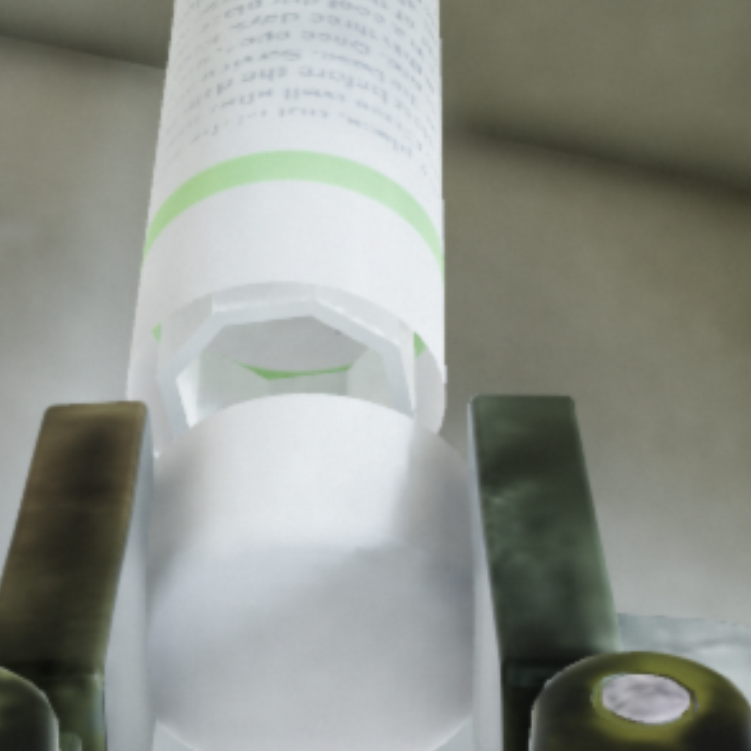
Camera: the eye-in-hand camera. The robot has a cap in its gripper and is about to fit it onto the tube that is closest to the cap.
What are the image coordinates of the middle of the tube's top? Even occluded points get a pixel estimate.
[285, 398]
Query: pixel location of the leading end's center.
[313, 527]
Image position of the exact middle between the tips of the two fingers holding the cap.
[308, 525]
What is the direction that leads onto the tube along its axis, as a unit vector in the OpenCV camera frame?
[0.03, -0.60, 0.80]
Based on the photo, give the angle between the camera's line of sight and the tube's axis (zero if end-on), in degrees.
42°
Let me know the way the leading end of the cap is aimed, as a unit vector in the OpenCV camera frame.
[0.04, -0.53, 0.85]
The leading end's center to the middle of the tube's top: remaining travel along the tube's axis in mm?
15.3 mm
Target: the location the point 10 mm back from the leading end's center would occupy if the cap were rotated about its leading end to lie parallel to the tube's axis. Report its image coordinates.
[311, 633]
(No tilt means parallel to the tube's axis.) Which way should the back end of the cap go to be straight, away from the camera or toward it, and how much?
Away from the camera, 5 degrees.
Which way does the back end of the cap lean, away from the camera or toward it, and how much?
Toward the camera, 5 degrees.
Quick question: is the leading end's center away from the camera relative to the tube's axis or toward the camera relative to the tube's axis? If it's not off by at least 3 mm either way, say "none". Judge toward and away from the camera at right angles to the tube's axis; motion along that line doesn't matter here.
none
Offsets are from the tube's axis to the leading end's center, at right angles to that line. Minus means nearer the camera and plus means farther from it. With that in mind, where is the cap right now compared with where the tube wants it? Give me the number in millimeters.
-1.8 mm
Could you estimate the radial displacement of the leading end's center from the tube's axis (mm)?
2.9 mm
